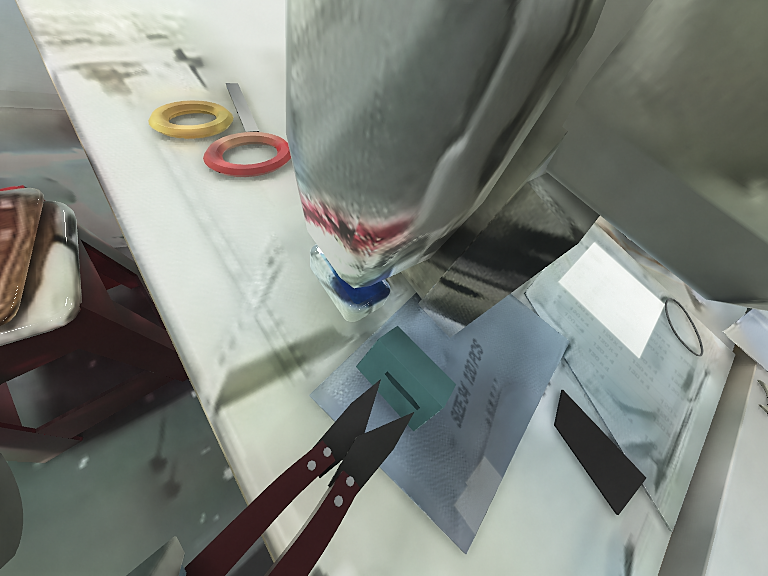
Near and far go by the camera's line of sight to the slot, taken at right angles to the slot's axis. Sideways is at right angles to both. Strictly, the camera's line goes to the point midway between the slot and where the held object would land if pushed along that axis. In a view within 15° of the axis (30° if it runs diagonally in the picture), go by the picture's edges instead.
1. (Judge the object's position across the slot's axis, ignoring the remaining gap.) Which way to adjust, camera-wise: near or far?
Far.
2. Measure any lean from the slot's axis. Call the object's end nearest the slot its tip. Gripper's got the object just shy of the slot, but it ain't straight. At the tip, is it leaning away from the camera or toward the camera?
Toward
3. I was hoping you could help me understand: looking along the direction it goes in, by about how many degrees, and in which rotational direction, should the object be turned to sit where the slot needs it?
5° clockwise
